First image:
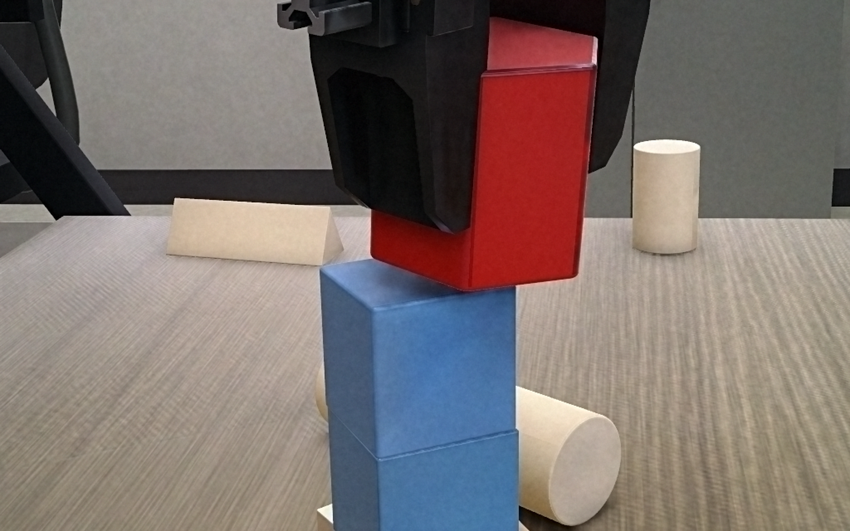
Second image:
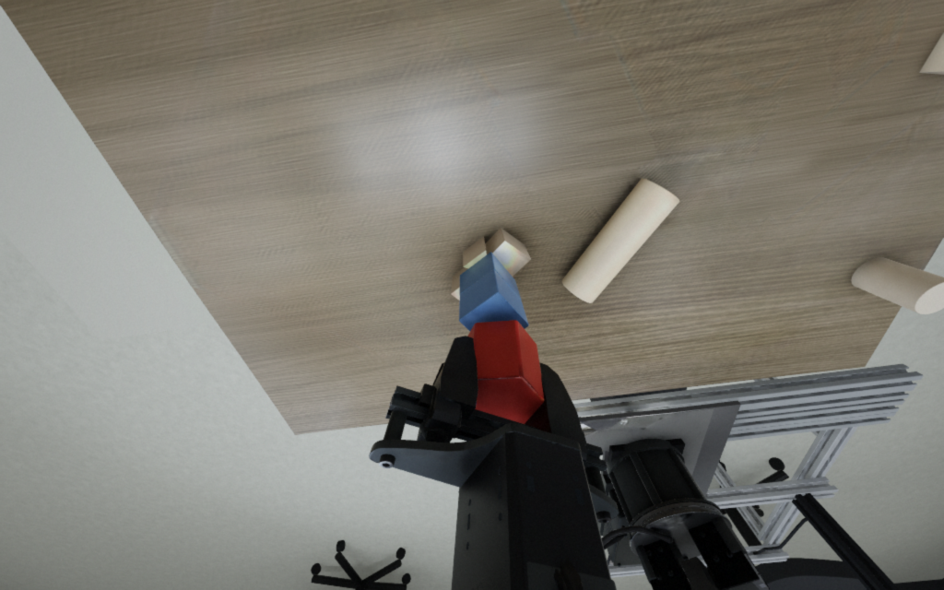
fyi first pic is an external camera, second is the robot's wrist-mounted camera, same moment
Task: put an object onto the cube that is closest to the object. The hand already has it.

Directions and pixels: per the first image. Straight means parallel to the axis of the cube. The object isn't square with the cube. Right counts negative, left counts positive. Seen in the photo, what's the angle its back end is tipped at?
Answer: -4°

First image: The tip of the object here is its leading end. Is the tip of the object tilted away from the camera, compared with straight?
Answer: Yes

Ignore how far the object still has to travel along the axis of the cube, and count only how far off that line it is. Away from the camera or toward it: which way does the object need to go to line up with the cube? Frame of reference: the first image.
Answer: away

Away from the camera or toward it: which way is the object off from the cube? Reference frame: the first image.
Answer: toward
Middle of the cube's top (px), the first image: (415, 273)
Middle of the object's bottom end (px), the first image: (479, 246)
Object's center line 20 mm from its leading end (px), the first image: (484, 148)
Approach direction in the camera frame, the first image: [0.03, 0.95, 0.30]
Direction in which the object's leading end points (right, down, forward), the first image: [-0.04, 0.92, 0.40]
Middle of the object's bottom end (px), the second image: (498, 346)
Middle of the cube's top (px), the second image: (494, 323)
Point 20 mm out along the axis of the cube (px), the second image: (497, 345)
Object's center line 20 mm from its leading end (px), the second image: (499, 372)
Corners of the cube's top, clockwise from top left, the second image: (457, 321), (498, 291), (530, 326), (490, 352)
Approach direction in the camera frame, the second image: [-0.02, -0.49, 0.87]
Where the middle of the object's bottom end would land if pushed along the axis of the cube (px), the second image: (497, 340)
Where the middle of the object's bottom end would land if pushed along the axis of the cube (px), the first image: (479, 273)

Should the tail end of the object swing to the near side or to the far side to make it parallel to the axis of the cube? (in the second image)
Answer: Near side
